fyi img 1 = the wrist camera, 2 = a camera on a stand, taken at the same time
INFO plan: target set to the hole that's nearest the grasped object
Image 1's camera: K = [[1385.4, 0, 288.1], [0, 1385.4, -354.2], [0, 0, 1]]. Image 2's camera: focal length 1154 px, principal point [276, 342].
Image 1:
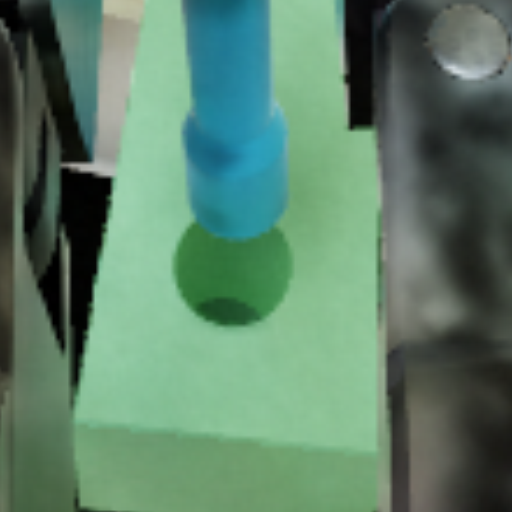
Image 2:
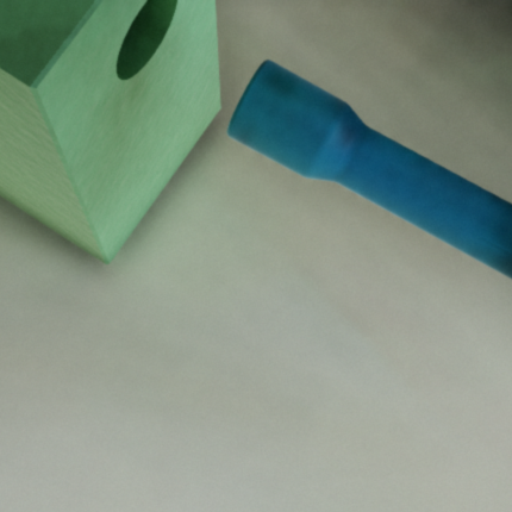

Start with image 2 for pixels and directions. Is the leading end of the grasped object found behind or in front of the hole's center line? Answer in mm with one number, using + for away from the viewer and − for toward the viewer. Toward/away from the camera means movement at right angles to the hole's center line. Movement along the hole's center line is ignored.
1.6

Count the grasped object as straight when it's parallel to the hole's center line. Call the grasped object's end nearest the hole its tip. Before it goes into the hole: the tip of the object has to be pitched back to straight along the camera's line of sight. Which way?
Away from the lens

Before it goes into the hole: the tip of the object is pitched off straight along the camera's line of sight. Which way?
Toward the lens

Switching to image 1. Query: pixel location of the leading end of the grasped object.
[238, 193]

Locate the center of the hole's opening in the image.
[233, 264]

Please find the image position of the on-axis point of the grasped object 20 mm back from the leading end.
[233, 92]

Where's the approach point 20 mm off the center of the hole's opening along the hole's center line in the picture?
[241, 193]

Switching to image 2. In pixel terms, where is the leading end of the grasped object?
[245, 96]

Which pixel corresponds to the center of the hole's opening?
[147, 32]

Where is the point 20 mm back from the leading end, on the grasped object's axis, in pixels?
[369, 165]

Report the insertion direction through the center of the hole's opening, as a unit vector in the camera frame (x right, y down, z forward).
[-0.84, -0.54, 0.09]

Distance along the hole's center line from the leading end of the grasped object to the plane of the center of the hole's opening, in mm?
16.4 mm

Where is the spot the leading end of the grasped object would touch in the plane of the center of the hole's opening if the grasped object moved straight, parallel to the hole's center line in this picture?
[149, 36]

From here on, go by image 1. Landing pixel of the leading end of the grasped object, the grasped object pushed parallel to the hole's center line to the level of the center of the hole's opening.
[232, 251]

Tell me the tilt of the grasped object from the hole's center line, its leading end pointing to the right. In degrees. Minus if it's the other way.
5.4

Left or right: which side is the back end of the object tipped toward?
Left

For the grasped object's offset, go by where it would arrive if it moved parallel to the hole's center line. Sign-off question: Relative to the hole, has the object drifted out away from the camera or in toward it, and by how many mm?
Out away from the camera, 1.6 mm

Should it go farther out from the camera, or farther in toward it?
Farther in toward the camera, 1.6 mm.
